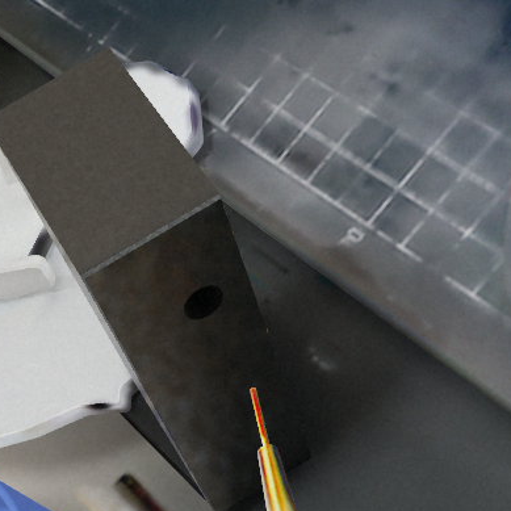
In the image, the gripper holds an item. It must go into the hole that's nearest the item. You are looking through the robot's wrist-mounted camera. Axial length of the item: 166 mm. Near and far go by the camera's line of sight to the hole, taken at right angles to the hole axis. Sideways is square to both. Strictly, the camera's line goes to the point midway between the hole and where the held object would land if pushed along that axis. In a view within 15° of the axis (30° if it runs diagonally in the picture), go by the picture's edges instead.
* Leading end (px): (252, 389)
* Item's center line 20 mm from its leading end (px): (275, 484)
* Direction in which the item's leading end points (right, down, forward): [-0.16, -0.77, 0.61]
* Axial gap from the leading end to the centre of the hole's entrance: 13.8 mm
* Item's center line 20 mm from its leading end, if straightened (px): (315, 480)
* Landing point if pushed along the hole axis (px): (213, 331)
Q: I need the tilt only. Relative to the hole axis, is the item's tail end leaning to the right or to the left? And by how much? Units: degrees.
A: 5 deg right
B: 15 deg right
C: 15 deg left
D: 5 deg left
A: C
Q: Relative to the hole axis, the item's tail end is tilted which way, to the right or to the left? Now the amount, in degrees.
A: Left, 15 deg
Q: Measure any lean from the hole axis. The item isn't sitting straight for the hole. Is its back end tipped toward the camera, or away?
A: Toward
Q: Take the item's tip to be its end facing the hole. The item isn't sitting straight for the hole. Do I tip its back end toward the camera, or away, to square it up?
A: Away
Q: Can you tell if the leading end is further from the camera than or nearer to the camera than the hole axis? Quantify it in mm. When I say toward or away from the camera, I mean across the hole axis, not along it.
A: Further, 7.9 mm
